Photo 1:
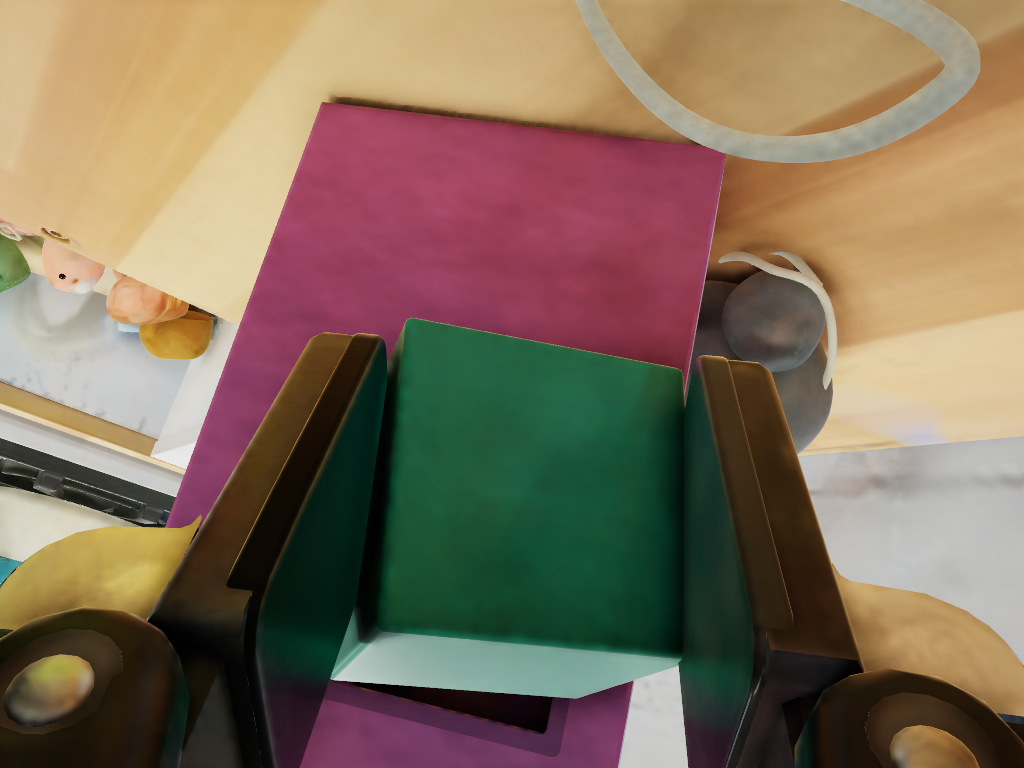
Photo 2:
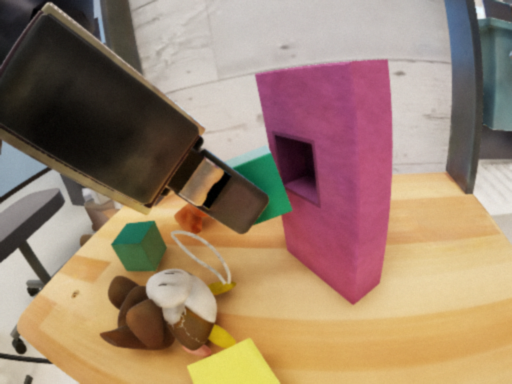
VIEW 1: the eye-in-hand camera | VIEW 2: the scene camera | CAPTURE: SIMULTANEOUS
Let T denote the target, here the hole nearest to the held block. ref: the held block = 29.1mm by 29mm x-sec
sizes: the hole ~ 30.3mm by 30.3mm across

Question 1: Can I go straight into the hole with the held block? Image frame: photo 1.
Not yet. Swing the held block's rear end 25.5° left and 4.3° down in the image, pivoting on its leading end. Roll it 11.1° clockwise, as seen from its rear end. Move the held block 2.7 mm left and 0.9 mm down in the image. Then slide it straight in.
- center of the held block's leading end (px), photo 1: [464, 561]
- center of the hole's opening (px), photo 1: [455, 582]
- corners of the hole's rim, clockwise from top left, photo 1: [376, 449], [595, 491], [545, 735], [309, 676]
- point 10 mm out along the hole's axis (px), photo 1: [439, 568]
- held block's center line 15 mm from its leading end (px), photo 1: [503, 525]
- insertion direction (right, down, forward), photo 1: [0.12, 0.37, 0.92]
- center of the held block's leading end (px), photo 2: [278, 175]
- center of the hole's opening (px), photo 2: [295, 167]
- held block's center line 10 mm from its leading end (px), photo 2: [260, 182]
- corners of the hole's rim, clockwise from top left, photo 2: [274, 134], [311, 143], [317, 203], [283, 185]
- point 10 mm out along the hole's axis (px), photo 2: [279, 174]
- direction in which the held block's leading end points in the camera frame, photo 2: [0.93, -0.36, -0.09]
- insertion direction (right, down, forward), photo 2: [0.86, -0.37, 0.35]
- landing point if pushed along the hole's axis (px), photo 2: [293, 169]
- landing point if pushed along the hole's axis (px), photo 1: [476, 574]
